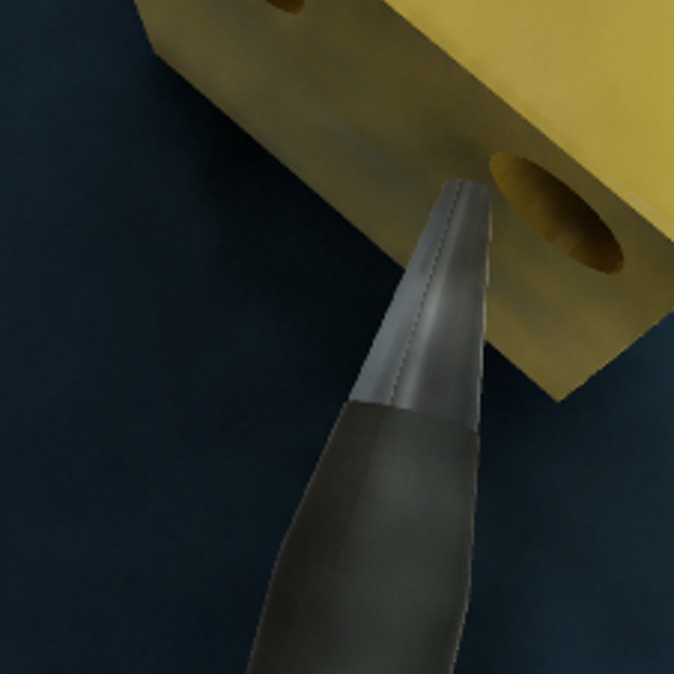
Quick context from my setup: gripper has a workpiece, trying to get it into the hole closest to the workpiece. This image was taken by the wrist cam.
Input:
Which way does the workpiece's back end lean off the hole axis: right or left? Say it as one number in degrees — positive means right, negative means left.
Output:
27

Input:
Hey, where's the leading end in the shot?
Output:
[468, 188]

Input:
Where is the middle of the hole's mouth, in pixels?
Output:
[555, 214]

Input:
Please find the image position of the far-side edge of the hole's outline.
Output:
[536, 231]

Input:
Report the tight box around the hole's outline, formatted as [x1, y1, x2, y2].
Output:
[489, 152, 624, 273]

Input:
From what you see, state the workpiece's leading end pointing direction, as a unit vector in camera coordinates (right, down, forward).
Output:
[0.22, -0.92, 0.32]

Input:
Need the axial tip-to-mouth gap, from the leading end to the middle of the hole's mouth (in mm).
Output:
2.0

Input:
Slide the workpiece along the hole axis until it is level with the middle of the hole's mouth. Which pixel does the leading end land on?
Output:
[492, 163]
